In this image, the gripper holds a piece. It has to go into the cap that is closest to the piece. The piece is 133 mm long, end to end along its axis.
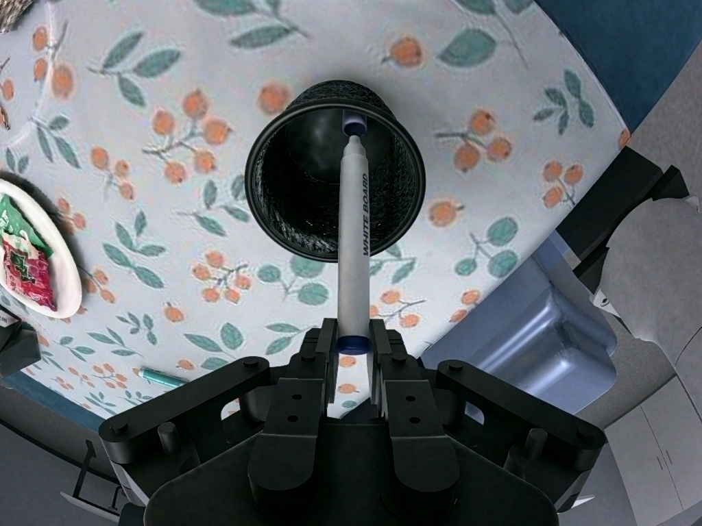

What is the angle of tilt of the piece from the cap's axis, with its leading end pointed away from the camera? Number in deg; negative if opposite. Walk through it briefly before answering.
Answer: If it were straight, the piece would be seen about 48° from end-on
It's seen about 41° from end-on
Its back end leans 48 - 41 = 7° toward the camera, so its leading end points away from the camera
=> 7
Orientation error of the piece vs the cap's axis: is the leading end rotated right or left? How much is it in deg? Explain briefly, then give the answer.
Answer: Leading end at (354, 132)
50 mm back along its center line: (354, 195)
If it were straight, that would be at (355, 201)
The difference has a component of 1.2 px left
At about 1.88 px/mm, that's 1.2 / 1.88 = 0.6 mm
Its back end leans asin(0.6 / 50) = 1° that way, so its leading end points right
=> Right, 1°
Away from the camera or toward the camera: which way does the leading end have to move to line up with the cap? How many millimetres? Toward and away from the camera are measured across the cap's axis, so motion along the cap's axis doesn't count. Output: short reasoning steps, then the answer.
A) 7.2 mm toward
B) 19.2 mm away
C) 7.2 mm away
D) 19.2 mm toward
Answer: Leading end at (354, 132), cap at (354, 129)
Gap along the axis ≈ 9.1 mm
Pushed straight in, it lands at (354, 122)
Its miss has a component of 7.6 px toward the camera
Scale that way ≈ 1.05 px/mm
Offset = 7.6 / 1.05 = 7.2 mm
=> C
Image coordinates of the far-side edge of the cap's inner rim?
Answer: (354, 136)
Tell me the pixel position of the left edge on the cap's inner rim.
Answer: (344, 130)
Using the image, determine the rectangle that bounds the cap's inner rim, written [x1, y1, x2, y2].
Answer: [344, 122, 365, 136]
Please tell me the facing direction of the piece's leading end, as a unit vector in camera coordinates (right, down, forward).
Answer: [0.01, -0.89, 0.46]
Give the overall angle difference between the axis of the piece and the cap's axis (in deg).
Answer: 7°
